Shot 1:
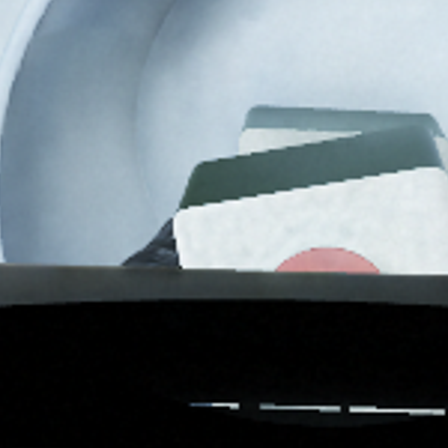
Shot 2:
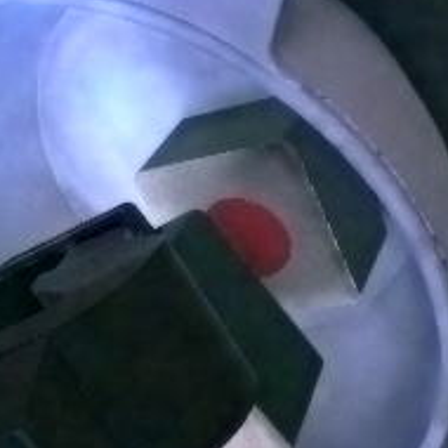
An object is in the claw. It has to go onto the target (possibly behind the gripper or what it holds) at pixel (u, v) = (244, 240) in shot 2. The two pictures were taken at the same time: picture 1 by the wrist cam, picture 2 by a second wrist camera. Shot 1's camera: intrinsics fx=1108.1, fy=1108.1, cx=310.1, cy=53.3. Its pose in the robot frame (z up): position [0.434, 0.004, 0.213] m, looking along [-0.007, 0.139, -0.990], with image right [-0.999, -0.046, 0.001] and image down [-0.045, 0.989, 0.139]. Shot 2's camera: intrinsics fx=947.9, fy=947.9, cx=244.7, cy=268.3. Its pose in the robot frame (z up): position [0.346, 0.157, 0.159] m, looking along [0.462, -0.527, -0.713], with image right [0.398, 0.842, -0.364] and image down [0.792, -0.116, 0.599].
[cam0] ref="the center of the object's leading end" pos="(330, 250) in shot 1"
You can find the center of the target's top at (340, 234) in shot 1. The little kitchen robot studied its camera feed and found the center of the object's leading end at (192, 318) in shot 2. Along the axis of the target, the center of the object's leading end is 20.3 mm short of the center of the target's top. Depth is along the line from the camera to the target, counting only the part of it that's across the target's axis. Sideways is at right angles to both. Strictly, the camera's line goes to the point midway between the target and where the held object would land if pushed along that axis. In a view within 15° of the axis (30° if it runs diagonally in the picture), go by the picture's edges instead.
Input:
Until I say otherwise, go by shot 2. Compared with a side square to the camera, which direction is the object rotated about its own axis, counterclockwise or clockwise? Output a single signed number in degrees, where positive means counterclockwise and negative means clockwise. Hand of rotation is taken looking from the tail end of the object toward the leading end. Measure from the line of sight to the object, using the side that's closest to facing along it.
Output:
-29.5
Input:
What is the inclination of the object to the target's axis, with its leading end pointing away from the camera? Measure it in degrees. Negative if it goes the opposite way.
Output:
2.9
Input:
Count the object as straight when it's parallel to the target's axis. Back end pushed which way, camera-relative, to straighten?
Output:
Away from the camera.
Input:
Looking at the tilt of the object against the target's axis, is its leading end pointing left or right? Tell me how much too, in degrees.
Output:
Left, 3.0°
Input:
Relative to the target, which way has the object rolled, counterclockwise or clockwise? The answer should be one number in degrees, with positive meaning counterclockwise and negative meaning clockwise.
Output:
13.0
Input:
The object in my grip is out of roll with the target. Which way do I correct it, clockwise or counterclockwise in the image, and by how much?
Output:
Clockwise, by 13.0°.
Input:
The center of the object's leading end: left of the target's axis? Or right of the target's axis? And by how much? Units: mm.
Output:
Left, 0.5 mm
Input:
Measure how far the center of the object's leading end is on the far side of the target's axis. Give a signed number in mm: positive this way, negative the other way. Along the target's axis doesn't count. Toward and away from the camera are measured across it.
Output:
4.3
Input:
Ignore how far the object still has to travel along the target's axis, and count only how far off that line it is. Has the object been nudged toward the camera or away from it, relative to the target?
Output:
Away from it
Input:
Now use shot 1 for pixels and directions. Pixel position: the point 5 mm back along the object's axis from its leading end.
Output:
(330, 263)
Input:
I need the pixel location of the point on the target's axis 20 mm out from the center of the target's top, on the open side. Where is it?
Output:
(344, 272)
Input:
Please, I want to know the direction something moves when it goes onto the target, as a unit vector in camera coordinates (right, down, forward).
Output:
[0.00, -0.14, 0.99]
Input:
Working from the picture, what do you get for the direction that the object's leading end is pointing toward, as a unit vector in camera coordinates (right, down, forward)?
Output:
[0.01, -0.21, 0.98]
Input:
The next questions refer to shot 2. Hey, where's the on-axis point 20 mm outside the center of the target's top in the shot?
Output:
(203, 305)
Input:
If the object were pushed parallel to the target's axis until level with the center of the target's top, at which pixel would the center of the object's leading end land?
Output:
(234, 252)
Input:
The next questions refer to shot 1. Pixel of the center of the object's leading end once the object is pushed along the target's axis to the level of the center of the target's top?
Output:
(328, 213)
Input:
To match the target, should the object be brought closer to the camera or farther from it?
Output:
Farther
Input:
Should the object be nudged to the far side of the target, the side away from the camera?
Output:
Yes
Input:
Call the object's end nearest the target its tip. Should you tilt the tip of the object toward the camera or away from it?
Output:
away
